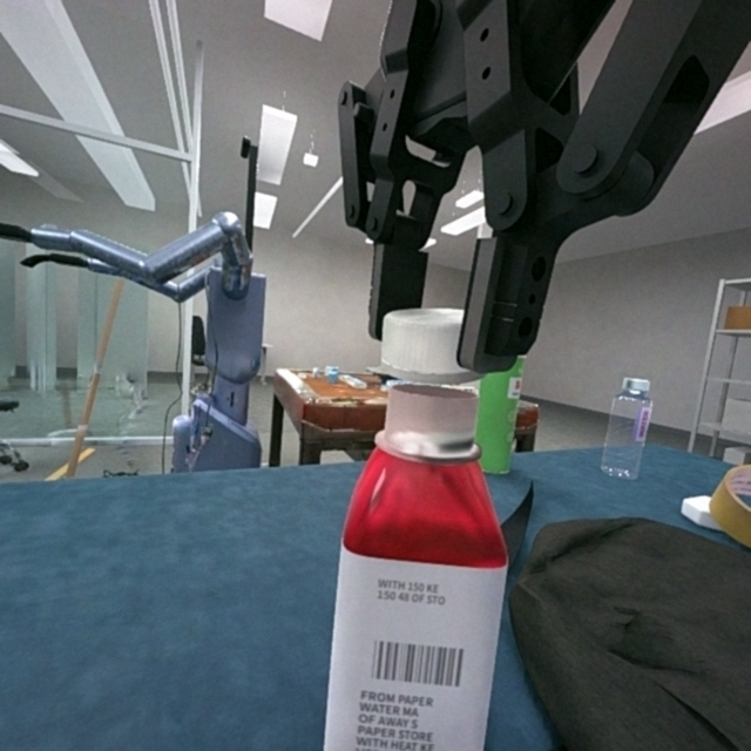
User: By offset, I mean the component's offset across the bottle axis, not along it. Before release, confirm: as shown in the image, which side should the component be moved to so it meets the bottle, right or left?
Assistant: Right
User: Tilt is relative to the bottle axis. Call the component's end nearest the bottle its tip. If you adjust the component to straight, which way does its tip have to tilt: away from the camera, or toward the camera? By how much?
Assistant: Toward the camera, 14 degrees
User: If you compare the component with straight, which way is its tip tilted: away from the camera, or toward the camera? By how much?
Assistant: Away from the camera, 14 degrees
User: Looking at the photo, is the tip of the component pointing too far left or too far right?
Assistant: It's pointing too far right.
